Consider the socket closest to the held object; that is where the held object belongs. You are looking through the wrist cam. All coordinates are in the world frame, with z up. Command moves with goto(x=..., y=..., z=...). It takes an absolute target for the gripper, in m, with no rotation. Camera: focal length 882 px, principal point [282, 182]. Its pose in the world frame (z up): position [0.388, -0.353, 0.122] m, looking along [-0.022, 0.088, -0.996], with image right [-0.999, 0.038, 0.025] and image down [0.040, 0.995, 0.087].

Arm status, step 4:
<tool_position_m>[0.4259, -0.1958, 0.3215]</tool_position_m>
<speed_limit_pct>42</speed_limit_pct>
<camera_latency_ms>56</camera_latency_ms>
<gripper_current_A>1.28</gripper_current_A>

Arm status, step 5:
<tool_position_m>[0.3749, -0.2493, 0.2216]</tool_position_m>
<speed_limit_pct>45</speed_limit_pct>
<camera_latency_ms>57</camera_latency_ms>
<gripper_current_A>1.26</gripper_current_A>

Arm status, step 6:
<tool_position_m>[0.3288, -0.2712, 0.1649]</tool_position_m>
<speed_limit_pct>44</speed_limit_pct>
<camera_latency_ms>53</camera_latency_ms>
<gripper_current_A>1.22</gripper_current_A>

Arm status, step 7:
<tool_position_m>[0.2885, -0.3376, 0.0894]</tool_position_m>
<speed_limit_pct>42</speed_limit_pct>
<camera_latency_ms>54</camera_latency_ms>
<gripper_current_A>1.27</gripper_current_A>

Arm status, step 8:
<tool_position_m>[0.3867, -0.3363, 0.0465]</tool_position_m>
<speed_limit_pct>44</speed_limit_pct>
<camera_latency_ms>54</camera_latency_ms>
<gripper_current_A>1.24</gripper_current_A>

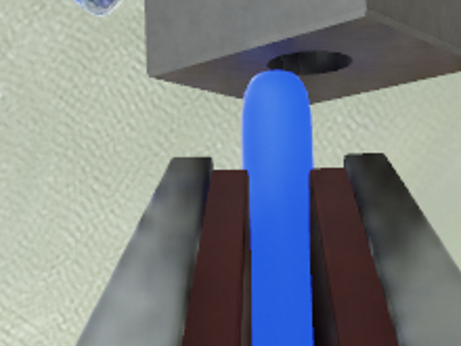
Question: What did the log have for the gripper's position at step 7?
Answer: [0.2885, -0.3376, 0.0894]

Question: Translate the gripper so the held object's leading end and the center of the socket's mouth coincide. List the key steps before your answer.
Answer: Now at [0.3867, -0.3363, 0.0465]
Move by [-0.0035, -0.0015, -0.0039]
x: 0.3867 - 0.0035 = 0.3832
y: -0.3363 - 0.0015 = -0.3378
z: 0.0465 - 0.0039 = 0.0426
Answer: goto(x=0.3832, y=-0.3378, z=0.0426)

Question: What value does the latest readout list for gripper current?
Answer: 1.24 A
